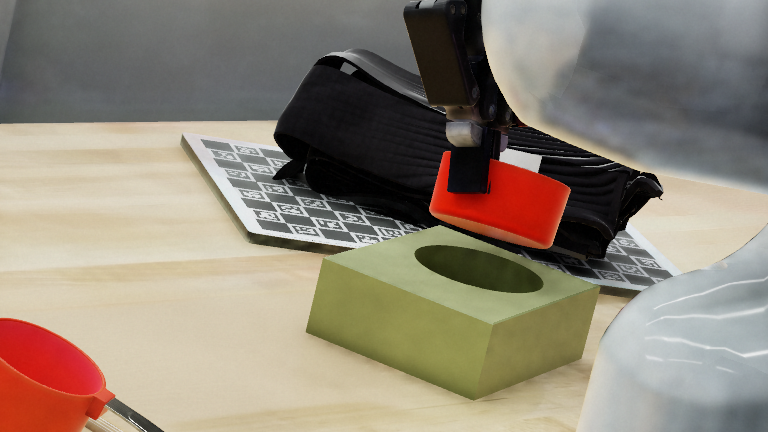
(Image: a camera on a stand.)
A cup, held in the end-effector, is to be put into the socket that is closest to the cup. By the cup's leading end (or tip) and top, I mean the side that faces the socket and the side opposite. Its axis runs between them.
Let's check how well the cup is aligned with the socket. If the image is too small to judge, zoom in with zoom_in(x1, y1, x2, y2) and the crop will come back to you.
zoom_in(380, 70, 630, 320)
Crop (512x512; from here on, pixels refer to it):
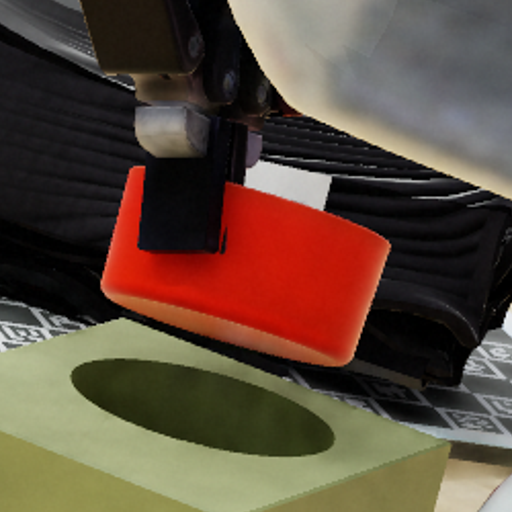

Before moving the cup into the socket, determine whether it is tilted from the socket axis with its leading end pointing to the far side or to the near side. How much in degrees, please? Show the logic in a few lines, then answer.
If it were straight, the cup would be seen about 75° from end-on
It's seen about 95° from end-on
Its top leans 95 - 75 = 20° to the far side, so its leading end points to the near side
So: 20° to the near side

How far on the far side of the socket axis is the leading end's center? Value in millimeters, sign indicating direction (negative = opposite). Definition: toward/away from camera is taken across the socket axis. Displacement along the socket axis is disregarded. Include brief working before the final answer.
Leading end at (223, 330), socket at (202, 407)
Gap along the axis ≈ 19.7 mm
Pushed straight in, it lands at (206, 399)
Its miss has a component of 8.4 px to the far side
Scale that way ≈ 1.01 px/mm
Offset = 8.4 / 1.01 = 8.3 mm
So: 8.3

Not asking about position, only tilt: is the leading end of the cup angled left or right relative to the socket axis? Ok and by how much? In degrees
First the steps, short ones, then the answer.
Leading end at (223, 330)
30 mm back along its center line: (255, 224)
If it were straight, that would be at (250, 226)
The difference has a component of 4.6 px right
At about 3.72 px/mm, that's 4.6 / 3.72 = 1.2 mm
Its top leans asin(1.2 / 30) = 2° that way, so its leading end points left
So: 2° left

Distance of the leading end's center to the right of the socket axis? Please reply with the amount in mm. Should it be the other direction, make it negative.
0.4
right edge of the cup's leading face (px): (347, 367)
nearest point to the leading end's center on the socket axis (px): (220, 338)
